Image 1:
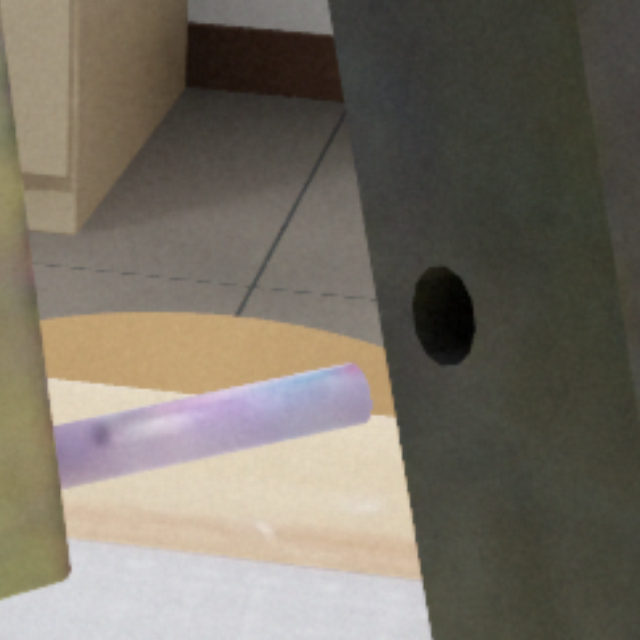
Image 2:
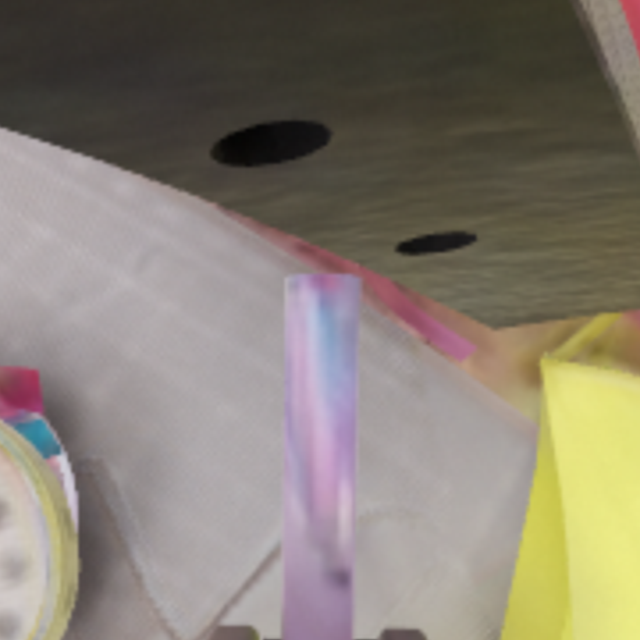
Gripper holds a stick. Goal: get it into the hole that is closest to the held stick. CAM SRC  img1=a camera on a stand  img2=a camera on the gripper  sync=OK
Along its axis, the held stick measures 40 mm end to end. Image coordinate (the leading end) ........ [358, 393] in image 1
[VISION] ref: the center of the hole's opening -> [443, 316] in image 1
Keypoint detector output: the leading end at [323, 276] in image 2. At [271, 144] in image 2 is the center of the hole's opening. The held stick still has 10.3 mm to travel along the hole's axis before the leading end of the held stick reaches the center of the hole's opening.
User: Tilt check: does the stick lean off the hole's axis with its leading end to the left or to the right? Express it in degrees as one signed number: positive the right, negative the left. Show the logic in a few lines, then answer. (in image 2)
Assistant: Leading end at [323, 276]
20 mm back along its center line: [319, 523]
If it were straight, that would be at [359, 522]
The difference has a component of 39.7 px to the left
At about 12.64 px/mm, that's 39.7 / 12.64 = 3.1 mm
Its back end leans asin(3.1 / 20) = 9° that way, so its leading end points to the right
Answer: 9
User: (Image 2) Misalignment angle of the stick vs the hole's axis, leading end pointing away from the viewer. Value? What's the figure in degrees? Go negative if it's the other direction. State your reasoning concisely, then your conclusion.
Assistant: If it were straight, the stick would be seen about 77° from end-on
It's seen about 82° from end-on
Its back end leans 82 - 77 = 5° away from the viewer, so its leading end points toward the viewer
Answer: -5
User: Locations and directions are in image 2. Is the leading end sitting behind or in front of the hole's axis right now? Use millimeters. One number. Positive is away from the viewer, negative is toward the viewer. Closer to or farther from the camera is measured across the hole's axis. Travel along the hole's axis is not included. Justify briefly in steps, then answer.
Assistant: Image 2: leading end at [323, 276], hole at [271, 144]
Image 1: leading end at [358, 393], hole at [443, 316]
Let g be the gap along the axis, d the offset away from image 2's camera, and s the offset to the right in image 2
s ≈ 2.4 mm
In image 2 it looks 11.2 mm out along the axis: 0.93 g + 0.36 d - 0.01 s = 11.2
In image 1 it looks 5.0 mm across the axis (down is positive): 0.89 d + 0.45 s = 5.0
Solving: g = 10.4 mm, d = 4.4 mm
Answer: 4.4
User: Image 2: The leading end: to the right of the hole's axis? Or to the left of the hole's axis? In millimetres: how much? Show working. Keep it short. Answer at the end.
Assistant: Leading end at [323, 276], hole at [271, 144]
Gap along the axis ≈ 10.3 mm
Pushed straight in, it lands at [304, 158]
Its miss has a component of 30.7 px to the right
Scale that way ≈ 12.97 px/mm
Offset = 30.7 / 12.97 = 2.4 mm
Answer: 2.4 mm right
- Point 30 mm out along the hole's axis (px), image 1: [147, 376]
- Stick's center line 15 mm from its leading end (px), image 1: [196, 428]
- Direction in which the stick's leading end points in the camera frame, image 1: [0.92, -0.20, 0.34]
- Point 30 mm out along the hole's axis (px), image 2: [327, 523]
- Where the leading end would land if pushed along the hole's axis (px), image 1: [455, 372]
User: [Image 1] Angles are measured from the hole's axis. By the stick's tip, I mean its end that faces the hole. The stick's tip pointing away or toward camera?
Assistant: toward
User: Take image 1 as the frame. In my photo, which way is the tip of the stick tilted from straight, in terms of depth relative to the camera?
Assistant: Toward the camera
